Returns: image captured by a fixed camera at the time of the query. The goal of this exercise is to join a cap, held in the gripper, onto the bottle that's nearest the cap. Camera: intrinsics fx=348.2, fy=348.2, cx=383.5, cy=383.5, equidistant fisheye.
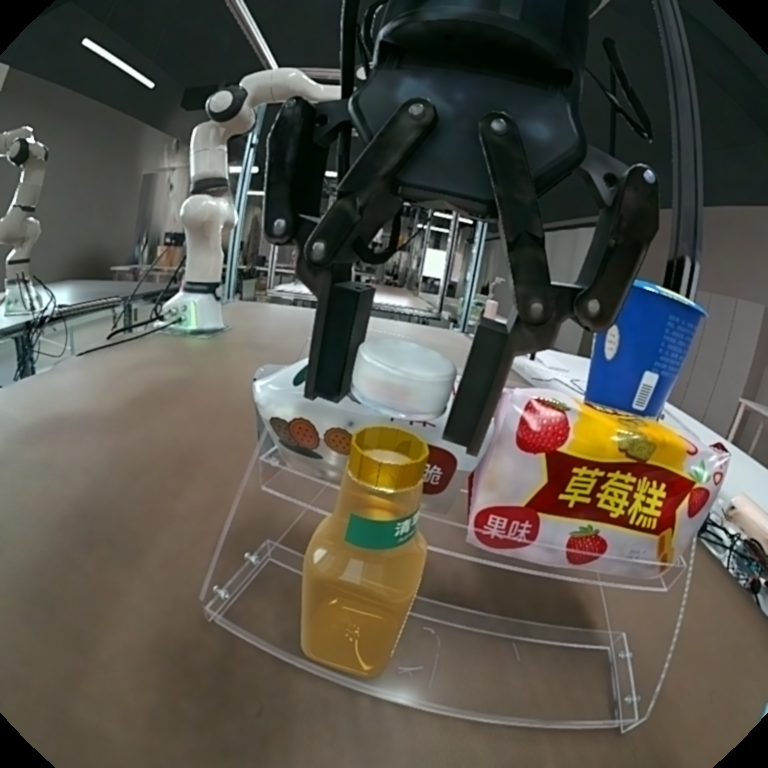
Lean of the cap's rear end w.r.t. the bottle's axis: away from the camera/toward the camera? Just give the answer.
toward

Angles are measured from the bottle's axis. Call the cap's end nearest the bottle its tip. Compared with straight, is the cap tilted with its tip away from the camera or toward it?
It's tilted with its tip away from the camera.

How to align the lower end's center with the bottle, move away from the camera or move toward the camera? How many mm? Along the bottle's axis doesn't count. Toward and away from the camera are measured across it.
0.5 mm away
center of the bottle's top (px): (390, 443)
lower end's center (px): (399, 395)
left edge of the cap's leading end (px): (351, 383)
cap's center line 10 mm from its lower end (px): (405, 372)
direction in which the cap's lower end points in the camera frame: [-0.21, 0.89, 0.39]
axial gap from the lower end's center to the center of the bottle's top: 21.8 mm
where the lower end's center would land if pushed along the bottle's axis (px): (389, 443)
